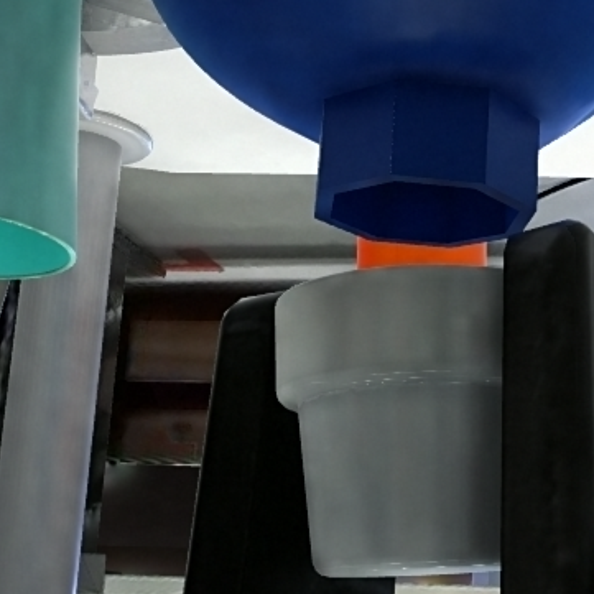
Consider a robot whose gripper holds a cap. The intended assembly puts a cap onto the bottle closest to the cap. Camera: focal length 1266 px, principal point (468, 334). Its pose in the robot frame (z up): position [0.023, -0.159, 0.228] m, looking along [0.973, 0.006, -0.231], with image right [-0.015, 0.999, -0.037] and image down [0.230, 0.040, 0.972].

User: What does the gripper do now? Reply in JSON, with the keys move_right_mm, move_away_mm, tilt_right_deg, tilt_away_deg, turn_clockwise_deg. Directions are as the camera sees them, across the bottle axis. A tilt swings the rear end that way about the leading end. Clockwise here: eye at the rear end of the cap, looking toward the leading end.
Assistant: {"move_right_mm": 0.1, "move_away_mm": -3.8, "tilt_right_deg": -4, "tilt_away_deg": -1, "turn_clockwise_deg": 0}
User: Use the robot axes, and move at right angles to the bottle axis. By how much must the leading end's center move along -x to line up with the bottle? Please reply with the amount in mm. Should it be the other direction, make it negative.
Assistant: 4
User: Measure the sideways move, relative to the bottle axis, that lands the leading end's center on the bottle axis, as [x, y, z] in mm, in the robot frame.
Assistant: [-3.8, 0.2, 0.0]
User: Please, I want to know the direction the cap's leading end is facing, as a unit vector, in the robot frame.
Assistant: [-0.03, -0.08, -1.00]
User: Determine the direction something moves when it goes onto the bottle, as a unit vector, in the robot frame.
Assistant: [0.00, 0.00, -1.00]
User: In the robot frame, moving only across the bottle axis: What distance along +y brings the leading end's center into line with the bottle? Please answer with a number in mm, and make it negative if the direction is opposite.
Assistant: 0
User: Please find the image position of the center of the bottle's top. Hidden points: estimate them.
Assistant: (423, 215)
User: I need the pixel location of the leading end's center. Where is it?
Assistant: (418, 299)
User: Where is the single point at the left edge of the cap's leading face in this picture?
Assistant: (275, 302)
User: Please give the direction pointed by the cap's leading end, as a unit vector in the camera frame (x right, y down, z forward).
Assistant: [-0.04, -0.98, 0.20]
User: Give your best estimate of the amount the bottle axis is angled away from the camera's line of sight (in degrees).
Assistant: 71.4°
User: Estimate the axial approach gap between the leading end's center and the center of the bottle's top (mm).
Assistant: 6 mm
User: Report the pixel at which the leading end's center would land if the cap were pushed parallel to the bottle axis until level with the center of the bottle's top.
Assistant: (421, 228)
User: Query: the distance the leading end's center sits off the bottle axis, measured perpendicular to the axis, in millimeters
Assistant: 4 mm
